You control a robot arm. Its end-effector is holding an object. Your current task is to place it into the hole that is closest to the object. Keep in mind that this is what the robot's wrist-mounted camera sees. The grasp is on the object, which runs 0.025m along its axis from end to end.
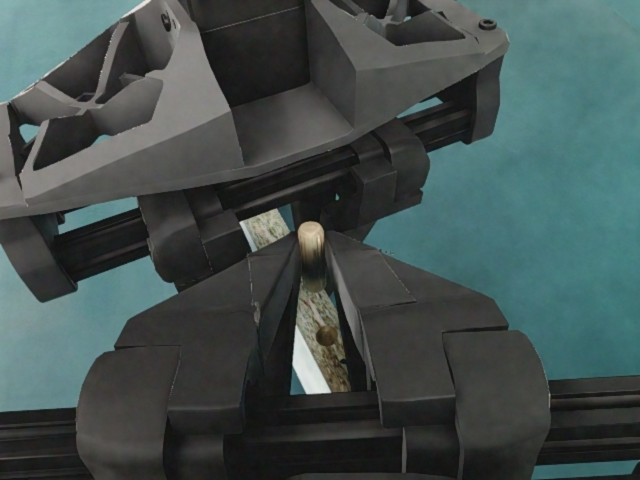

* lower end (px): (314, 287)
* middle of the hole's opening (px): (326, 335)
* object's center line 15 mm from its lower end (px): (312, 251)
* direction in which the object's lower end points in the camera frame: [0.05, 0.81, 0.59]
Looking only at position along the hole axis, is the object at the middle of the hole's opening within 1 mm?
no
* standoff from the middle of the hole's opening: 18.4 mm
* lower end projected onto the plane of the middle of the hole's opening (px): (316, 316)
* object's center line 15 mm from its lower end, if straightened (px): (313, 260)
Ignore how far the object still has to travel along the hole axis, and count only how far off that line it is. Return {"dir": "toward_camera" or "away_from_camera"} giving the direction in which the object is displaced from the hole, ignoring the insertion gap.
{"dir": "away_from_camera"}
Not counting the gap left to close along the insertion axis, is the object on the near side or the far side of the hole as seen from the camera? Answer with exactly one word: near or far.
far
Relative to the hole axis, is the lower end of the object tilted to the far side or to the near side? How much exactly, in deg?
14.2 degrees to the near side
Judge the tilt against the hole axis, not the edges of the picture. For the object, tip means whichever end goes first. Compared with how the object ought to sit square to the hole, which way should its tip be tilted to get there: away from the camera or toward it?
Away from the camera
